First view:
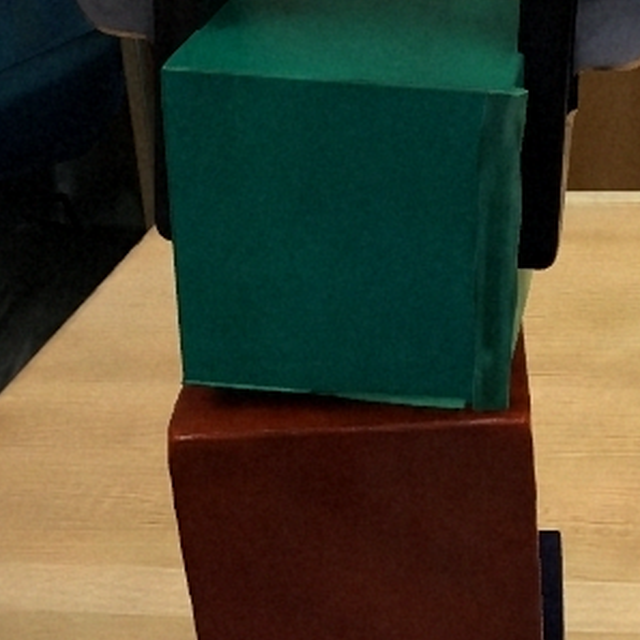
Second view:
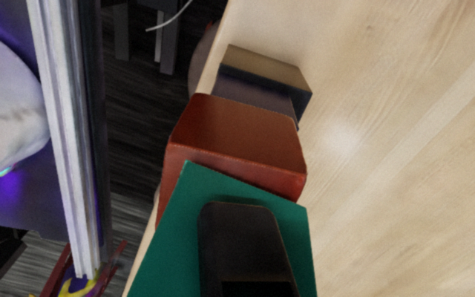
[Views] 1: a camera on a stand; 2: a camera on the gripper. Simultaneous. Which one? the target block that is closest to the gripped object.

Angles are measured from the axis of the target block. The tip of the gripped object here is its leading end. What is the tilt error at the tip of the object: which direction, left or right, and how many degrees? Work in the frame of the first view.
Left, 3.8°
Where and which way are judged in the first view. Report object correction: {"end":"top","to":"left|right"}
{"end":"top","to":"left"}
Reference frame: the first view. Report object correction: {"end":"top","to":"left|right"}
{"end":"top","to":"left"}
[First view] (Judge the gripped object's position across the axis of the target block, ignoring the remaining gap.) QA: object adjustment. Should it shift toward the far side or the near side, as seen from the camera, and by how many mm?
Near side, 0.8 mm
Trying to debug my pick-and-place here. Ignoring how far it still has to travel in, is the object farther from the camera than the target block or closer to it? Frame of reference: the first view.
Farther
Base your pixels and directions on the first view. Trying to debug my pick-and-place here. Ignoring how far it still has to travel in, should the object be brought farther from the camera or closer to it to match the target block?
Closer
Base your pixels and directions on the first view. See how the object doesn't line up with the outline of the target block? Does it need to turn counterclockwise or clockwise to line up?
counterclockwise
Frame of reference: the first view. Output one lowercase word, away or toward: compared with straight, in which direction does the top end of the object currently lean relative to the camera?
toward
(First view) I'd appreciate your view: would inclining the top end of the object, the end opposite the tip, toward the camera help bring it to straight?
No
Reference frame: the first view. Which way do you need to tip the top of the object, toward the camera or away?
away
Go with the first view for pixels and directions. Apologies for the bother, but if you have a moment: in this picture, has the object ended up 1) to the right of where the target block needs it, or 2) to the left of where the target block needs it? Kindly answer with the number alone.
1
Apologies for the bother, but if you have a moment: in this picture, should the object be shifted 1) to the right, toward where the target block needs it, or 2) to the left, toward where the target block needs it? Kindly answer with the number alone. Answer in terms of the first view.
2
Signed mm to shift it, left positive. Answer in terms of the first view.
2.5 mm
